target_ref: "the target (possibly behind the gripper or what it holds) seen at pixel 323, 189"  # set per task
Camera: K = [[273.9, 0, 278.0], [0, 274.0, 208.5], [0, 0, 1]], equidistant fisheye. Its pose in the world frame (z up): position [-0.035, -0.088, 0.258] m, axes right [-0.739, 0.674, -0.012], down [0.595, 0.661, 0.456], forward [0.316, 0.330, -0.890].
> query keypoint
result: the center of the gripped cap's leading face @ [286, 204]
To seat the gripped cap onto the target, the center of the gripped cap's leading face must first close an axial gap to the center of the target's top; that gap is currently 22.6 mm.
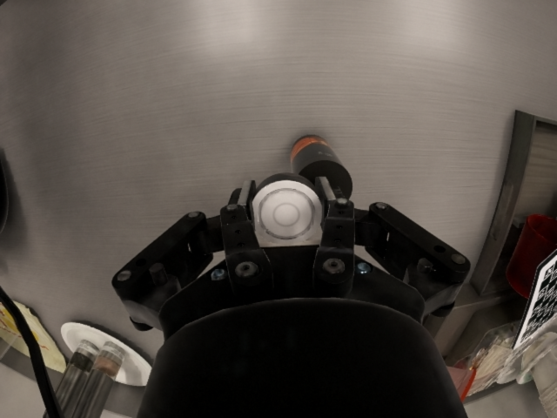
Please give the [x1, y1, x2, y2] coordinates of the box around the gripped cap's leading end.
[252, 172, 320, 233]
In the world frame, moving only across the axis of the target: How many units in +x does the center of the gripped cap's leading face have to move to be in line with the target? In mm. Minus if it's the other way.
-19
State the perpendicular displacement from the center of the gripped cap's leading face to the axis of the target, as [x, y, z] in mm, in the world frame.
[-19.4, 16.4, 0.0]
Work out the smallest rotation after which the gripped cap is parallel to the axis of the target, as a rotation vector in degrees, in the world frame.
[0, 0, 0]
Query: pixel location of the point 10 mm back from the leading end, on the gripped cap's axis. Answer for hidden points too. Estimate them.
[286, 212]
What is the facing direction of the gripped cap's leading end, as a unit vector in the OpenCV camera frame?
[0.02, -0.46, 0.89]
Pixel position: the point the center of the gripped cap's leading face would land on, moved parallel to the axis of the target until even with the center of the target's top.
[285, 189]
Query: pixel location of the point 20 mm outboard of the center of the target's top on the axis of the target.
[327, 201]
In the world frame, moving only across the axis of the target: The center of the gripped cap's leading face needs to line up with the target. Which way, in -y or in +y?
+y
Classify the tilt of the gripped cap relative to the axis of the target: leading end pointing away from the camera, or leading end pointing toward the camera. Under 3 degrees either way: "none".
none
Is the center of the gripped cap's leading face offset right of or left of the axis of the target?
Left
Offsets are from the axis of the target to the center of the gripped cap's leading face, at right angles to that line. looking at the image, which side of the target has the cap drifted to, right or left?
left
